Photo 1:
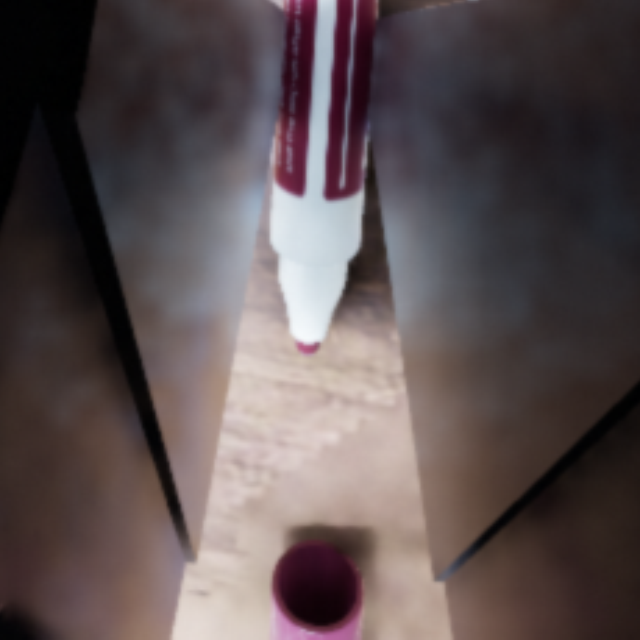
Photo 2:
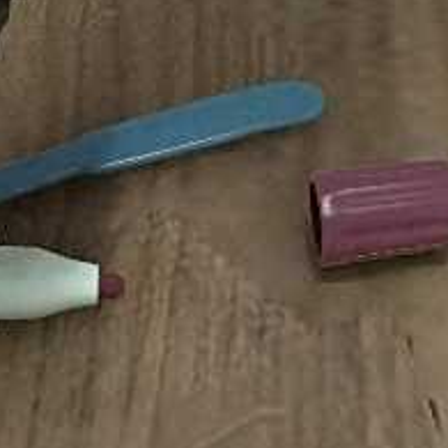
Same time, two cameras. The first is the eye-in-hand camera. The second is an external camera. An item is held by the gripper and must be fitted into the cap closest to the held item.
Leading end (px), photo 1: [307, 351]
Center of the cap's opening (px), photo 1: [317, 582]
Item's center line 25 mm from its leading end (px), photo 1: [315, 234]
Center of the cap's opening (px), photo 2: [316, 219]
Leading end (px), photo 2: [124, 285]
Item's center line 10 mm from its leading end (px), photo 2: [69, 284]
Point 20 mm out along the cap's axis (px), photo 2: [203, 234]
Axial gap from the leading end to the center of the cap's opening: 35.7 mm
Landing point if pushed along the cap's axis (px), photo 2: [319, 261]
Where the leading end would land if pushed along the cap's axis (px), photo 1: [296, 546]
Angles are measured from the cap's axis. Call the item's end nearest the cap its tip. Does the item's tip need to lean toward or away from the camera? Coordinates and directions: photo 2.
It needs to lean toward the camera.
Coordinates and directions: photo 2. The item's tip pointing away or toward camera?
away
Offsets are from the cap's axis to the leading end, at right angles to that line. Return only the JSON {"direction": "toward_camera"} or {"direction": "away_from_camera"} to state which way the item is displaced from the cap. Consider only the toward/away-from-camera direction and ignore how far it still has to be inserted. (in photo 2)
{"direction": "away_from_camera"}
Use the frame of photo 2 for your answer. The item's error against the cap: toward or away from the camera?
Away
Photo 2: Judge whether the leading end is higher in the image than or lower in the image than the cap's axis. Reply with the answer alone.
Lower
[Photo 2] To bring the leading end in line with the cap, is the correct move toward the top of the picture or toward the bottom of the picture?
Up
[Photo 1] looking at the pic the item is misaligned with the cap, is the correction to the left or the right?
to the right
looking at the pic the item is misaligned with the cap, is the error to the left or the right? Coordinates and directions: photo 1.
to the left
